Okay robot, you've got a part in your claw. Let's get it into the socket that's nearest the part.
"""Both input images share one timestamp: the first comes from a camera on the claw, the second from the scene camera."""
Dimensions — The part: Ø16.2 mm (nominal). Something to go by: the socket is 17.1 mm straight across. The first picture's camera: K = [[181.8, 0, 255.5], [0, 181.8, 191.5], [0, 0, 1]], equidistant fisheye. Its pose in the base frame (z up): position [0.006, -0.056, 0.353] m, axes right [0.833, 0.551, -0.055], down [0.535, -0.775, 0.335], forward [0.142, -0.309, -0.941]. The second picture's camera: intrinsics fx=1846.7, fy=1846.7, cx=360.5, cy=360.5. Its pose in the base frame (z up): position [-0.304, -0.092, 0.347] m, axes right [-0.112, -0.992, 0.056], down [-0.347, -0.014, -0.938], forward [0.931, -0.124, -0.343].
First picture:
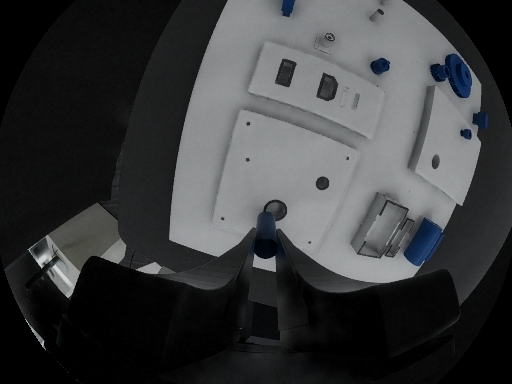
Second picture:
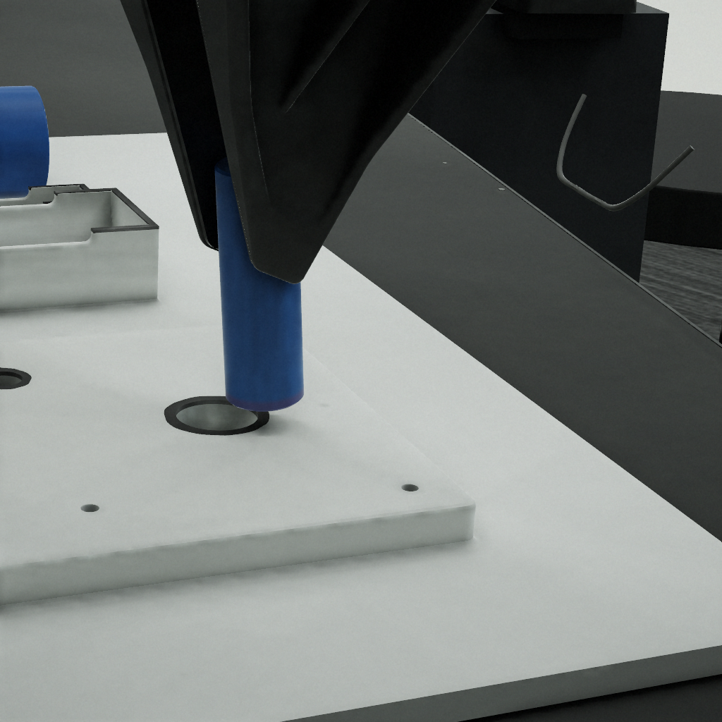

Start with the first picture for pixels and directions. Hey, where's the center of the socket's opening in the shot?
(275, 211)

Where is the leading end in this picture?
(266, 219)

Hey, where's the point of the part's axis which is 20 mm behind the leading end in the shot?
(266, 229)

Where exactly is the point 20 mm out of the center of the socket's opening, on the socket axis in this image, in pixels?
(276, 221)

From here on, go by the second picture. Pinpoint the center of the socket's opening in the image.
(217, 415)

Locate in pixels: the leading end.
(264, 396)

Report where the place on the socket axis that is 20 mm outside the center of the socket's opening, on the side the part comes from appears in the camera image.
(219, 324)

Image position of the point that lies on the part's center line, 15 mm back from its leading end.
(262, 328)

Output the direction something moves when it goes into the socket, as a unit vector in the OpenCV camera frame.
[-0.06, 0.94, 0.34]

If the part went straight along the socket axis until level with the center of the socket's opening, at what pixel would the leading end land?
(263, 422)

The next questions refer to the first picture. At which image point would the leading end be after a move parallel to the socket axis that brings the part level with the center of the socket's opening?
(266, 216)

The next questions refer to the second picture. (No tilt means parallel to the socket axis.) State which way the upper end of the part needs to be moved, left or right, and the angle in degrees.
Right, 4 degrees

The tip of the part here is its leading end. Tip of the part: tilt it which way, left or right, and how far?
4° to the left

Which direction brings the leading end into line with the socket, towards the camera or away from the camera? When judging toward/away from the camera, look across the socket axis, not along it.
away

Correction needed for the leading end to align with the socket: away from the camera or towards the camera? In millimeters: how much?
3 mm away

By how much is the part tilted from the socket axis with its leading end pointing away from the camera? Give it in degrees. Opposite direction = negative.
3
